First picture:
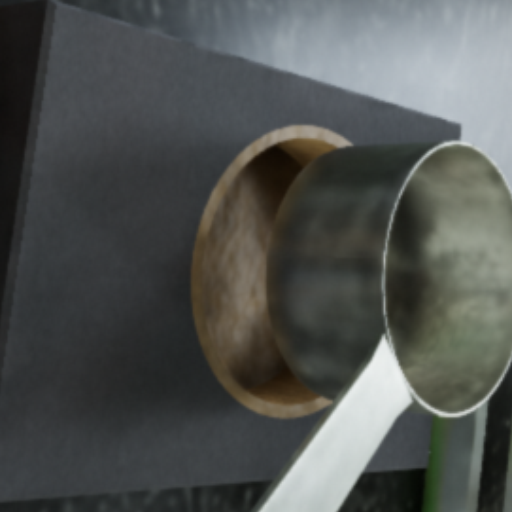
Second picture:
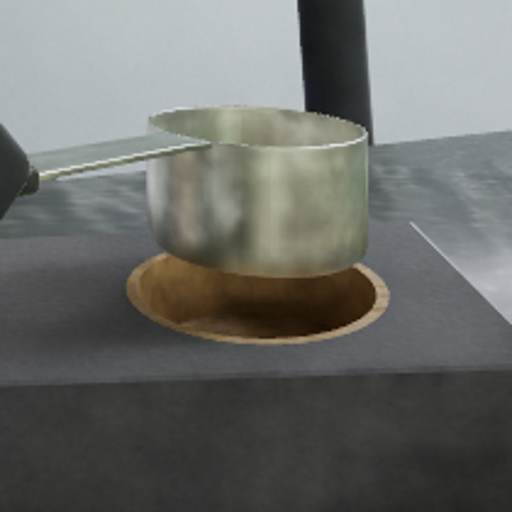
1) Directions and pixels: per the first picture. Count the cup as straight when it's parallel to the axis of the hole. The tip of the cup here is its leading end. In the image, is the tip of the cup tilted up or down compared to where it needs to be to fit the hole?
down
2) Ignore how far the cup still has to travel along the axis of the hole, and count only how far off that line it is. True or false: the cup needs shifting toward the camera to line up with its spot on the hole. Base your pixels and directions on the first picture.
True
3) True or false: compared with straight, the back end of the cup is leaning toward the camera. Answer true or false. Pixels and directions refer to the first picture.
false
